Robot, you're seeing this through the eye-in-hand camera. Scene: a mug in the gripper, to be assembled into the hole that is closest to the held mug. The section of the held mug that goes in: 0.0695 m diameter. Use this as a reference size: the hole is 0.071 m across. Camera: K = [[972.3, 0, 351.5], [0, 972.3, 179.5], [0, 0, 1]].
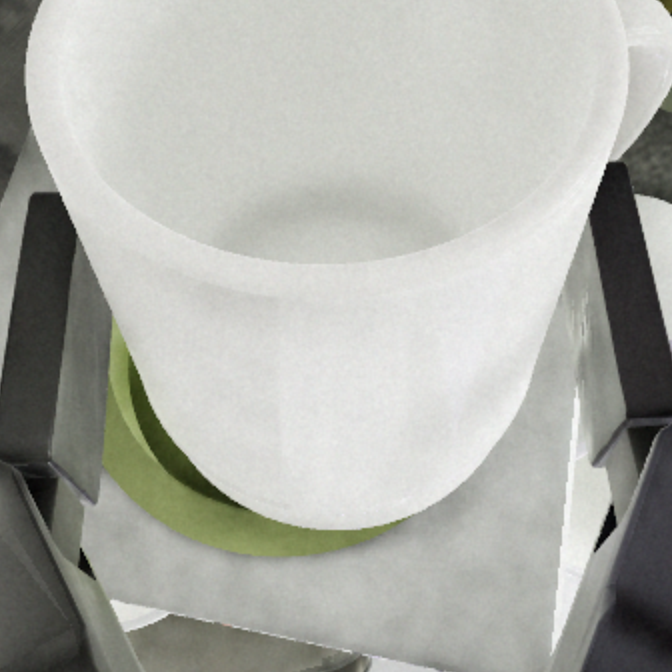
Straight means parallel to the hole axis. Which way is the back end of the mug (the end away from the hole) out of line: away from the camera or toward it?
Away from the camera
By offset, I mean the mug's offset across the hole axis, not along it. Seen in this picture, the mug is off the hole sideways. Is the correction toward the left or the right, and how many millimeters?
Toward the left, 8.5 mm
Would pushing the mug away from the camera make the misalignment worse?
No
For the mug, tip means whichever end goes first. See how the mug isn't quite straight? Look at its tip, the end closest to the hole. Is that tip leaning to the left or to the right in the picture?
Left
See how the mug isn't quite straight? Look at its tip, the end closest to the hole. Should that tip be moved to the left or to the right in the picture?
Right
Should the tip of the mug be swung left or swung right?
It should be swung right.
